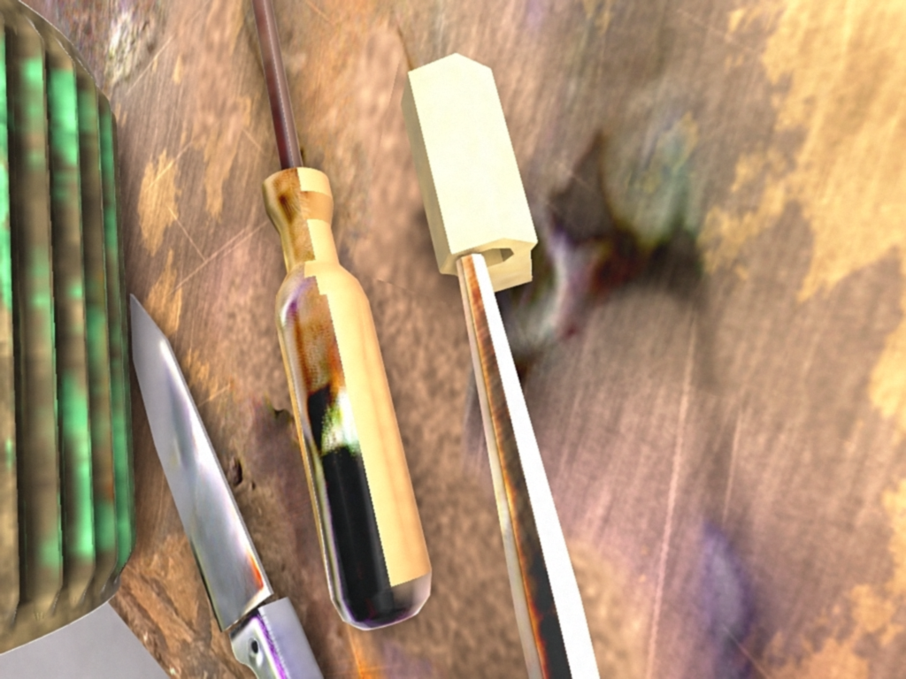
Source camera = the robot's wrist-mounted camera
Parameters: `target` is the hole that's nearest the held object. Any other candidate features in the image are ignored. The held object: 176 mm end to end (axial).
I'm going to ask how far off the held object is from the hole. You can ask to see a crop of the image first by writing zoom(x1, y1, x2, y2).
zoom(350, 200, 520, 370)
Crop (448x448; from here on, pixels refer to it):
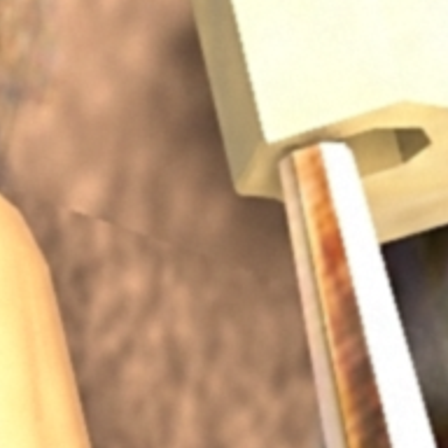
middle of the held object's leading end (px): (315, 156)
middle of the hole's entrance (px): (363, 155)
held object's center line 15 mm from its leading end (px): (355, 336)
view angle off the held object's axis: 72.3°
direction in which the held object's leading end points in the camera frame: [-0.21, -0.96, 0.19]
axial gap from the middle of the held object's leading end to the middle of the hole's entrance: 1 mm
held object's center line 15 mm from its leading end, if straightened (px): (358, 335)
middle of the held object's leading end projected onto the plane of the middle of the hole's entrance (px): (312, 144)
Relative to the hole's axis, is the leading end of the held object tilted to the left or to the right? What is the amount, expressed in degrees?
1.0° right
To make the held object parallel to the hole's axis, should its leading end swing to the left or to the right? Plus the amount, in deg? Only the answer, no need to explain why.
1.0° left
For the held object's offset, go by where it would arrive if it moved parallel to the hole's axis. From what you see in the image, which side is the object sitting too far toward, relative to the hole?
The left
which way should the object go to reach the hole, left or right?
right
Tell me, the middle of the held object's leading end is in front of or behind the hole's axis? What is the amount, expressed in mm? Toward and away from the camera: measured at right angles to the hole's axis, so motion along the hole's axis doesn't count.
6 mm in front
